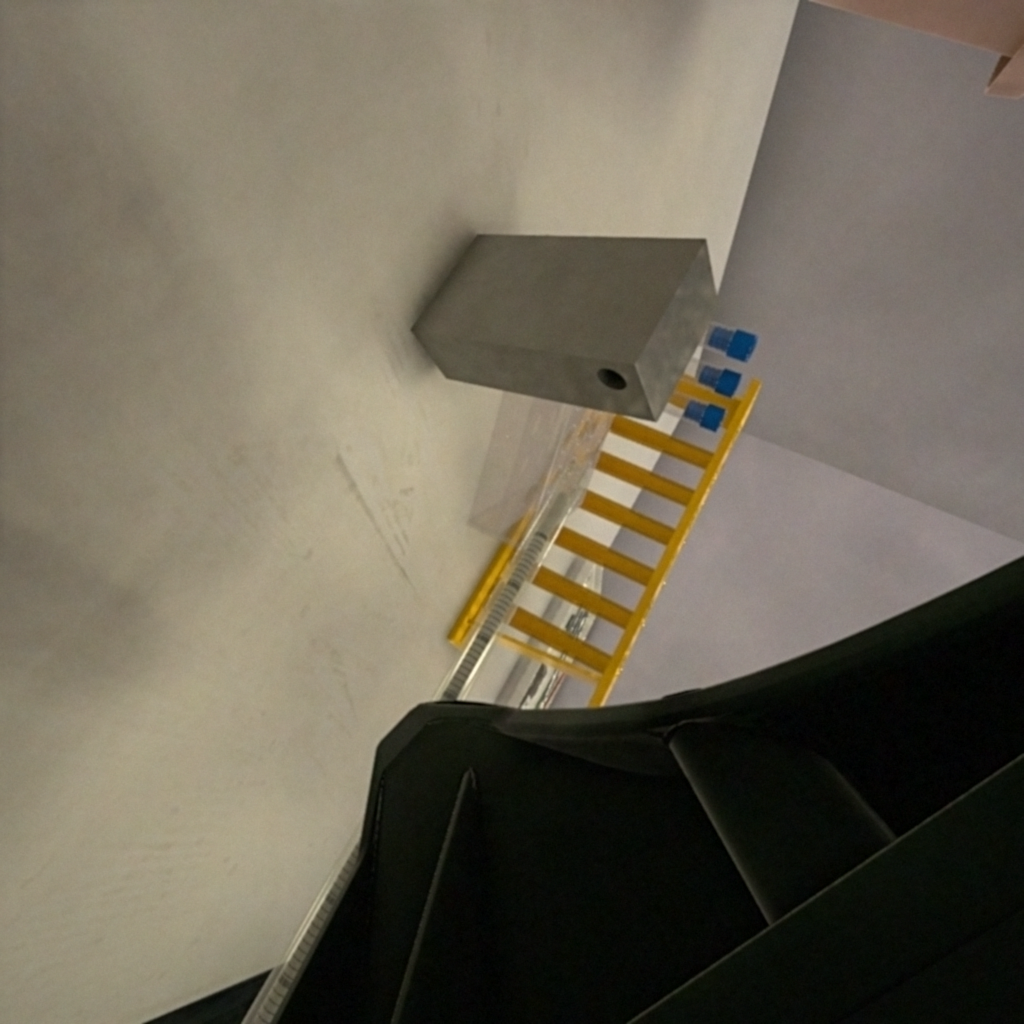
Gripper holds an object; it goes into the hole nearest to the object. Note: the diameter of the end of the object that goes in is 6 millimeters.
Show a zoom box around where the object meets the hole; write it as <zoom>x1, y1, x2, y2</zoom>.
<zoom>460, 330, 780, 650</zoom>
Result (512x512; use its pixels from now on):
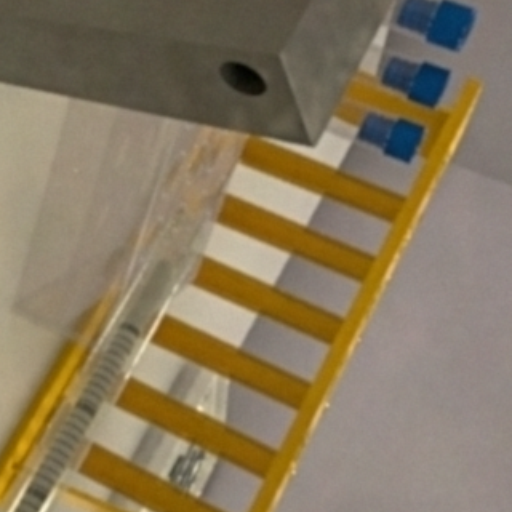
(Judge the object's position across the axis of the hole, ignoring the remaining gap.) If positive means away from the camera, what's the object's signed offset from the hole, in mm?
-6.6 mm
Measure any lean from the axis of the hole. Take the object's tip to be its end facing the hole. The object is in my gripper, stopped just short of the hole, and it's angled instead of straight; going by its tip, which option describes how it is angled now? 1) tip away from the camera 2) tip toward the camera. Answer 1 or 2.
1
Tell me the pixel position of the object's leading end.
(191,221)
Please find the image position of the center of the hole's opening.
(242,79)
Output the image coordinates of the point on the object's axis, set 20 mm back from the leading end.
(127,334)
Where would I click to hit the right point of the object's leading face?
(209,231)
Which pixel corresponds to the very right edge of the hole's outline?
(266,91)
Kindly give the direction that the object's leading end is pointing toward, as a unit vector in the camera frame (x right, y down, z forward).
[0.48, -0.79, 0.38]
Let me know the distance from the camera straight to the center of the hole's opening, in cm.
16.0 cm
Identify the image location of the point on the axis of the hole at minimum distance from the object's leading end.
(160,223)
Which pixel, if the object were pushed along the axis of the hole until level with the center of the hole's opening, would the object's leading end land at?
(276,71)
